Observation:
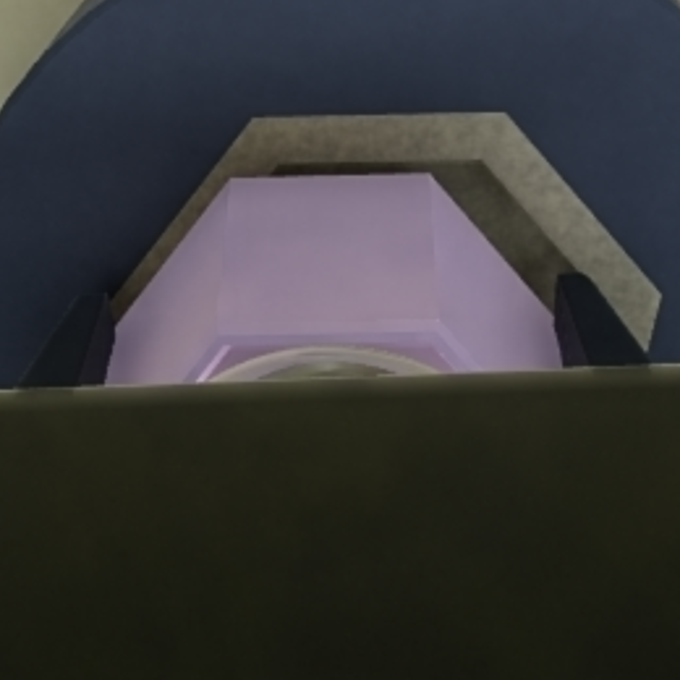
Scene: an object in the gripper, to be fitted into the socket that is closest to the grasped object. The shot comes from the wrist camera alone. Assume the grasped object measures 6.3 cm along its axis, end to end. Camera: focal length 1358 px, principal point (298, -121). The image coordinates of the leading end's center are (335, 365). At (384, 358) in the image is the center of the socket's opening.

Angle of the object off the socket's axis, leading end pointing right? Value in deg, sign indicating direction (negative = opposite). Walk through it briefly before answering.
Leading end at (335, 365)
10 mm back along its center line: (336, 411)
If it were straight, that would be at (335, 413)
The difference has a component of 1.1 px right
At about 9.35 px/mm, that's 1.1 / 9.35 = 0.1 mm
Its rear end leans asin(0.1 / 10) = 1° that way, so its leading end points left
Final answer: -1
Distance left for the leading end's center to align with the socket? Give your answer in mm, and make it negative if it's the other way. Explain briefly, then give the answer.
Leading end at (335, 365), socket at (384, 358)
Gap along the axis ≈ 1.0 mm
Pushed straight in, it lands at (335, 360)
Its miss has a component of 49.0 px left
Scale that way ≈ 8.71 px/mm
Offset = 49.0 / 8.71 = 5.6 mm
Final answer: -5.6
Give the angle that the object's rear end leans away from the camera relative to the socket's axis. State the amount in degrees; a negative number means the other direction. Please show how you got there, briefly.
Leading end at (335, 365)
10 mm back along its center line: (336, 411)
If it were straight, that would be at (335, 413)
The difference has a component of 1.7 px toward the camera
At about 8.66 px/mm, that's 1.7 / 8.66 = 0.2 mm
Its rear end leans asin(0.2 / 10) = 1° that way, so its leading end points away from the camera
Final answer: -1
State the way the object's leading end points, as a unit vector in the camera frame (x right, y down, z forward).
[0.02, -0.14, 0.99]
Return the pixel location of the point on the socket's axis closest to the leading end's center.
(384, 362)
